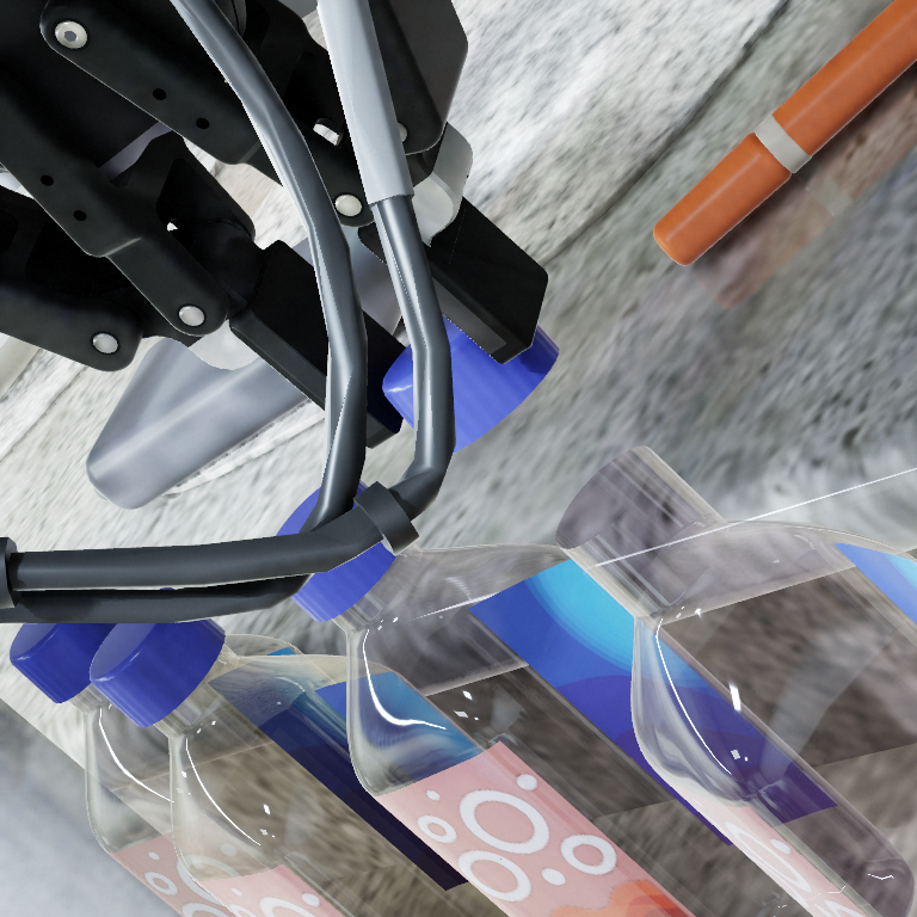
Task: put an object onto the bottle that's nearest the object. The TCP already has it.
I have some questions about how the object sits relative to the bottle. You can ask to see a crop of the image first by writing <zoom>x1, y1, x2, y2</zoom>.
<zoom>410, 260, 730, 580</zoom>
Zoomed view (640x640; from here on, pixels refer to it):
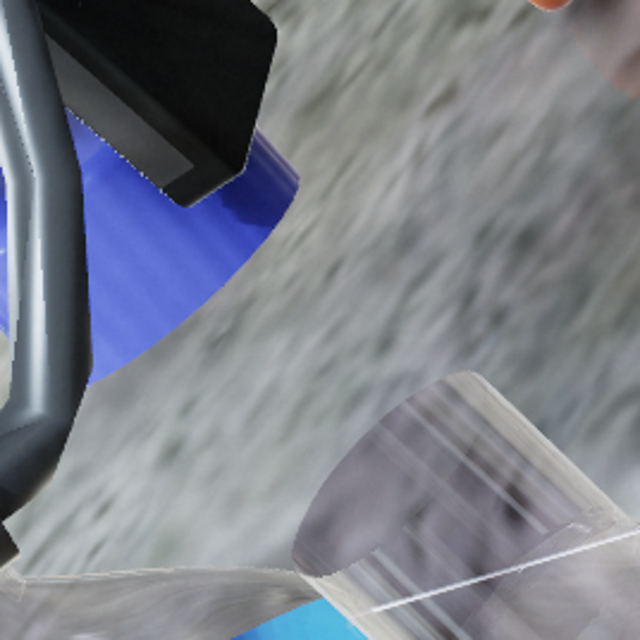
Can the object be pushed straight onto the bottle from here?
Not yet. Tilt the object's back end 5 degrees toward the bottom of the picture and 5 degrees nearer to the camera, pivoting on its leading end. Shift the object 0.7 mm toward the top of the picture. Then slide it straight on.
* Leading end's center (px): [174, 280]
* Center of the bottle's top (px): [390, 473]
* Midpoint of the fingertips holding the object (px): [100, 211]
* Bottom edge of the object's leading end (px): [51, 390]
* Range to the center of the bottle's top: 64.0 cm
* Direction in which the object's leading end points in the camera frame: [0.65, 0.73, 0.22]
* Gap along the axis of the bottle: 29.1 mm
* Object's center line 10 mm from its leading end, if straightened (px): [100, 210]
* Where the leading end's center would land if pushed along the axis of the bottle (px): [385, 479]
